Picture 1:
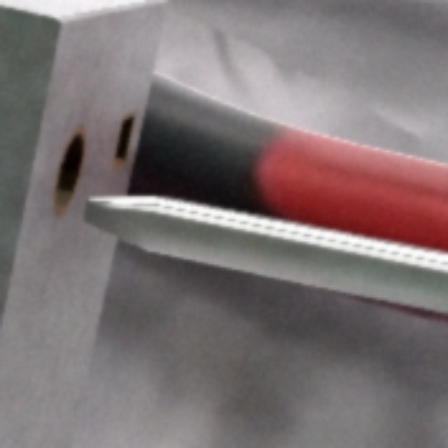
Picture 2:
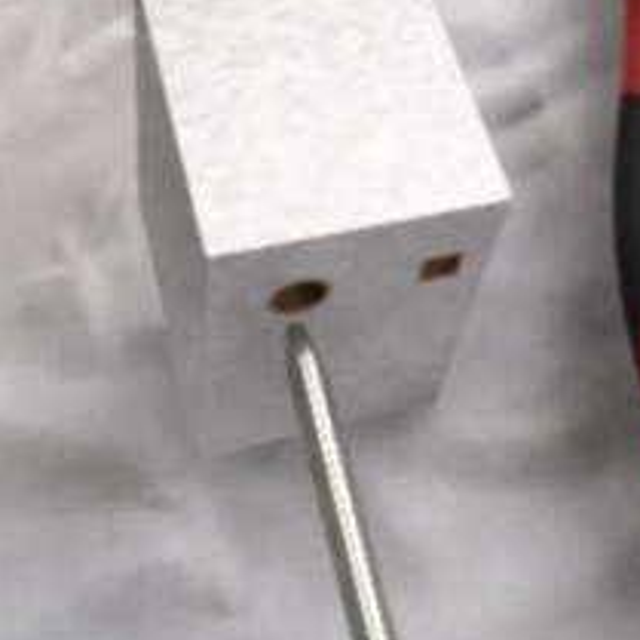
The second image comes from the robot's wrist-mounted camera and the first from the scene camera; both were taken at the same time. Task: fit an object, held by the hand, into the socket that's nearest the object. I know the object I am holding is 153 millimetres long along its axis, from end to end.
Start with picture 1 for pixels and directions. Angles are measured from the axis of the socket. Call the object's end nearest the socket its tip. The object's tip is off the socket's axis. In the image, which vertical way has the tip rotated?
Down
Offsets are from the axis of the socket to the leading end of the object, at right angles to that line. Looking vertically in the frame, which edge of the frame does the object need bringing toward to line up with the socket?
The top edge
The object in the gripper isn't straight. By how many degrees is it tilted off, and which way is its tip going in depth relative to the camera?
3°, tip away from the camera
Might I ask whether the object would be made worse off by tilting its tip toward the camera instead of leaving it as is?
No
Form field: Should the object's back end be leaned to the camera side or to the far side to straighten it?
The back end should be leaned 3° to the far side.
